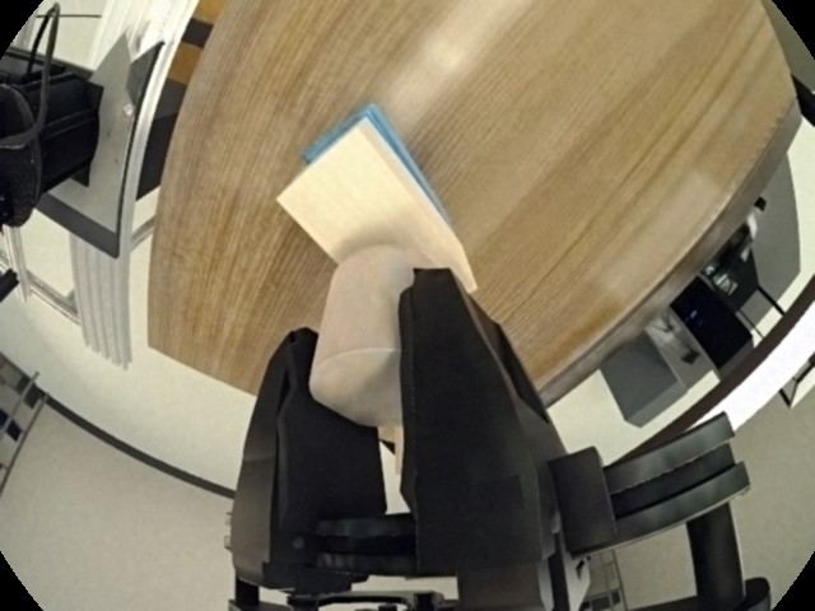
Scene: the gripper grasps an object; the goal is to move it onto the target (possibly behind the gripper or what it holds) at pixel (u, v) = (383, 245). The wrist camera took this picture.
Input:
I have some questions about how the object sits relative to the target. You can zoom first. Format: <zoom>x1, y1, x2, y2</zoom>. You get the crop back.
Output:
<zoom>160, 20, 600, 460</zoom>
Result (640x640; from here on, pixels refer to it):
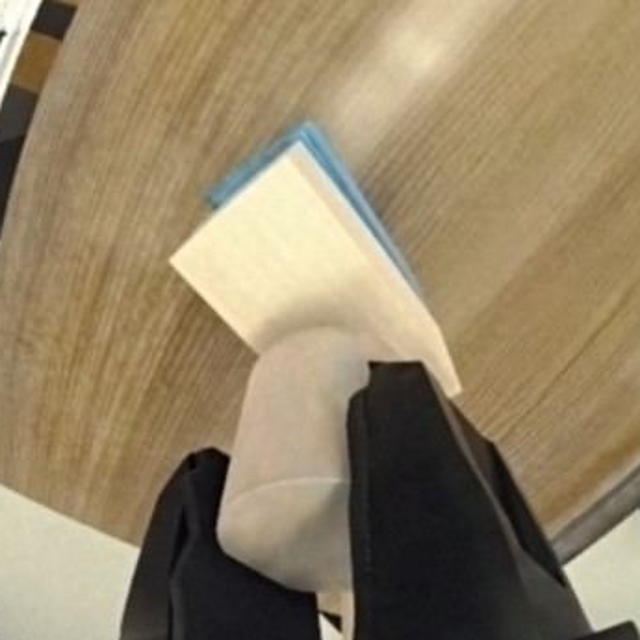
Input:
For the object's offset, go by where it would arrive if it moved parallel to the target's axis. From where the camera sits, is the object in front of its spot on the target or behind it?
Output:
behind
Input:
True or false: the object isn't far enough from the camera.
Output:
False
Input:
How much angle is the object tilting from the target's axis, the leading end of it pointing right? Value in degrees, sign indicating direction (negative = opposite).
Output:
0.7
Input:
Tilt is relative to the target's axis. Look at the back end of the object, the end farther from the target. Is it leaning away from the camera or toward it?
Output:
Away
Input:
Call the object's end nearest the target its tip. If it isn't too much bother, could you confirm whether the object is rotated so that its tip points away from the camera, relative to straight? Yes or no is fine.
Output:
No
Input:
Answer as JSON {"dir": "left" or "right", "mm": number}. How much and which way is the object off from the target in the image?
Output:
{"dir": "right", "mm": 2}
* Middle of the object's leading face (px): x=331, y=394
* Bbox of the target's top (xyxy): [162, 154, 465, 455]
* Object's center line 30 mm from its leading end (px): x=325, y=548
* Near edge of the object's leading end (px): x=335, y=325
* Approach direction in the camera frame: [-0.03, -0.62, 0.78]
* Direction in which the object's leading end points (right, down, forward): [-0.01, -0.69, 0.72]
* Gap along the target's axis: 15 mm
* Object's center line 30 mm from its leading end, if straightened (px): x=328, y=535
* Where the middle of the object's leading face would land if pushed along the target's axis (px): x=333, y=350
